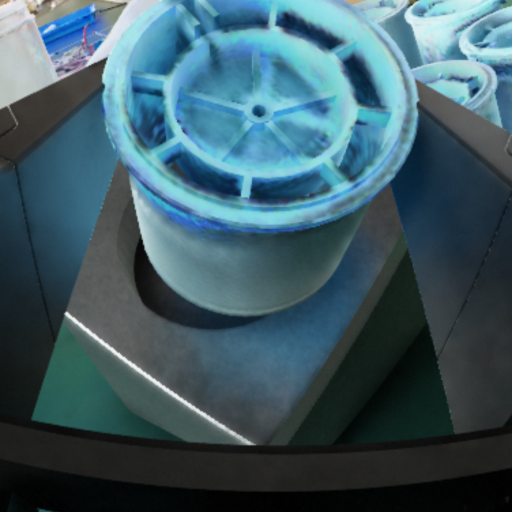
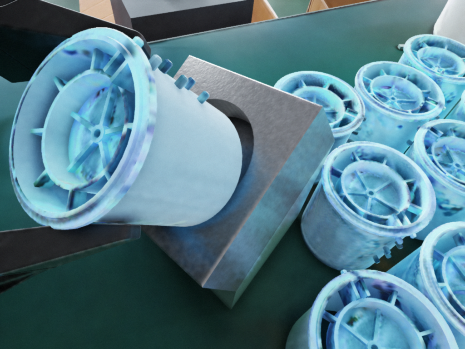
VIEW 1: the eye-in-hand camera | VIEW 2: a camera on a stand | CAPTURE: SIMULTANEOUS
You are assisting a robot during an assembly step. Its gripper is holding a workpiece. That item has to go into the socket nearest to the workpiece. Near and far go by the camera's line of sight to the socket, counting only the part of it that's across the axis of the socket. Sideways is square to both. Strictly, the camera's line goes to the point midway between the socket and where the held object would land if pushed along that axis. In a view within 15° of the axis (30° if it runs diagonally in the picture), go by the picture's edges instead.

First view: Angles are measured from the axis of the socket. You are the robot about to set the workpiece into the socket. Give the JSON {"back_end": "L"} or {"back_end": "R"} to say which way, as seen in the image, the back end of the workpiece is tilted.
{"back_end": "R"}

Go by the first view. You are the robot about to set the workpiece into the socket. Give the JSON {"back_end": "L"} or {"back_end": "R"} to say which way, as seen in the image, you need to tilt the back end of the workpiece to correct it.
{"back_end": "L"}

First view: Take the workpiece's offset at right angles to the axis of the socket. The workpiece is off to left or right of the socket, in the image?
Right

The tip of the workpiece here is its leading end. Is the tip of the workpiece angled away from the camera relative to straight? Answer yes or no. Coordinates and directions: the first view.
yes

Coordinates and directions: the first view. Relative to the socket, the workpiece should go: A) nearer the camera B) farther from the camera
B

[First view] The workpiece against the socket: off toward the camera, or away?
toward the camera

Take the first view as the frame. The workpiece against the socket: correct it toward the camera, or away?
away
